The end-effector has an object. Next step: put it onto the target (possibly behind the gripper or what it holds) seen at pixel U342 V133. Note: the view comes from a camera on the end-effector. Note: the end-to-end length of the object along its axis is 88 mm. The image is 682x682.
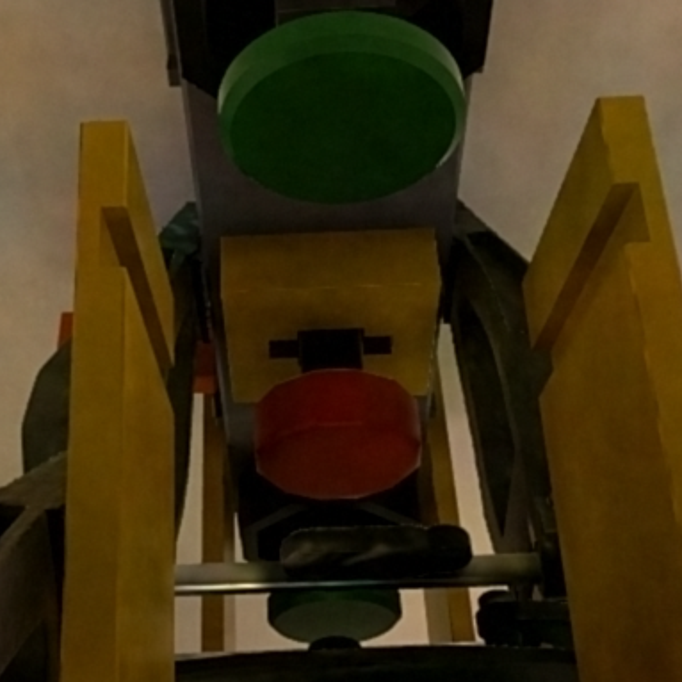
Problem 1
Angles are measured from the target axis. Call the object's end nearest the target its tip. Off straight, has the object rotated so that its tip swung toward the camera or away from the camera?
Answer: Toward the camera
